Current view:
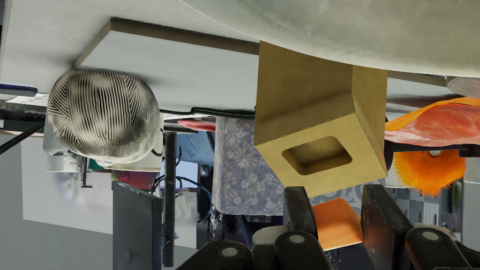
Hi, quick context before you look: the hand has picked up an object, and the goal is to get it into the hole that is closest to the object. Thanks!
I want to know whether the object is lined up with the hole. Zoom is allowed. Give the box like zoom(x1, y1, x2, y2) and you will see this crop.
zoom(260, 90, 440, 270)
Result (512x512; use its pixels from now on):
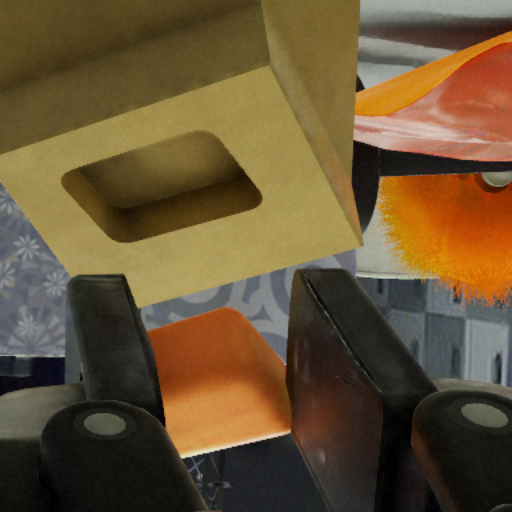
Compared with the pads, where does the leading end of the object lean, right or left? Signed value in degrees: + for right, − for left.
4
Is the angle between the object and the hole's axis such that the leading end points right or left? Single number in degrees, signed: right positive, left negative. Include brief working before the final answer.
Leading end at (190, 351)
10 mm back along its center line: (196, 412)
If it were straight, that would be at (195, 415)
The difference has a component of 0.7 px right
At about 7.83 px/mm, that's 0.7 / 7.83 = 0.1 mm
Its rear end leans asin(0.1 / 10) = 1° that way, so its leading end points left
So: -1
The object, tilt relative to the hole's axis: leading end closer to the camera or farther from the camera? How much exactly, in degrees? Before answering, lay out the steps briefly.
If it were straight, the object would be seen about 54° from end-on
It's seen about 51° from end-on
Its rear end leans 54 - 51 = 3° closer to the camera, so its leading end points farther from the camera
So: Farther, 3 degrees
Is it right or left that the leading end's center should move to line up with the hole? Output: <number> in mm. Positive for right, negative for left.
-2.2
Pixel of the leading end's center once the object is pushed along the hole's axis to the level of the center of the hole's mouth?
(176, 189)
